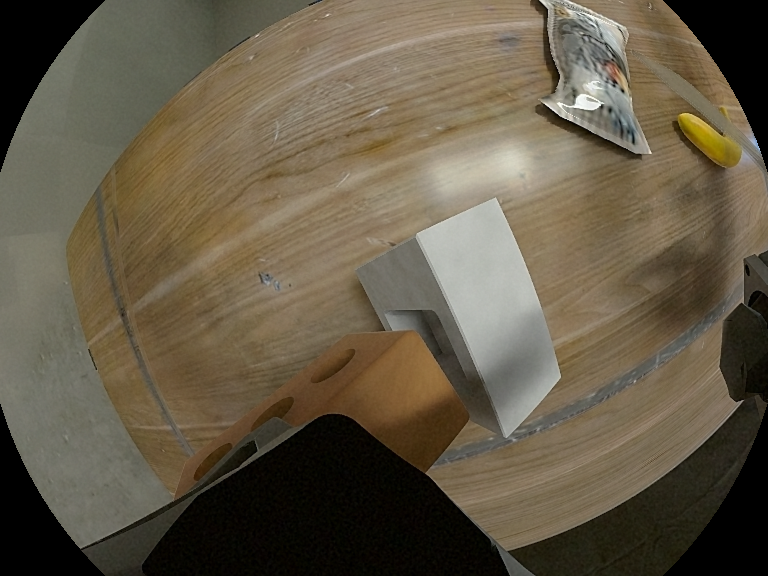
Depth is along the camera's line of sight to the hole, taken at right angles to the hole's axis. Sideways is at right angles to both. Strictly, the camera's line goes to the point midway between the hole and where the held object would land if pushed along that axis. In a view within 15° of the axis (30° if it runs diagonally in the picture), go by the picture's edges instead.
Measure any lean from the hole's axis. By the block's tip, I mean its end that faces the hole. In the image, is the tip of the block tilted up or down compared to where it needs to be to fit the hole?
up

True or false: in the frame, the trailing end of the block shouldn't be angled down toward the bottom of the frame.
True

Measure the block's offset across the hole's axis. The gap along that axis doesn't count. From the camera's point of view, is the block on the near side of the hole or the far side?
The near side.

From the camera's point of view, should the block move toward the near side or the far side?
Toward the far side.

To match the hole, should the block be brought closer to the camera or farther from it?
Farther

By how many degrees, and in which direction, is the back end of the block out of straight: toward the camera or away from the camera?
7°, toward the camera

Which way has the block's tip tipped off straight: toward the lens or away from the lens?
Away from the lens, by 7°.
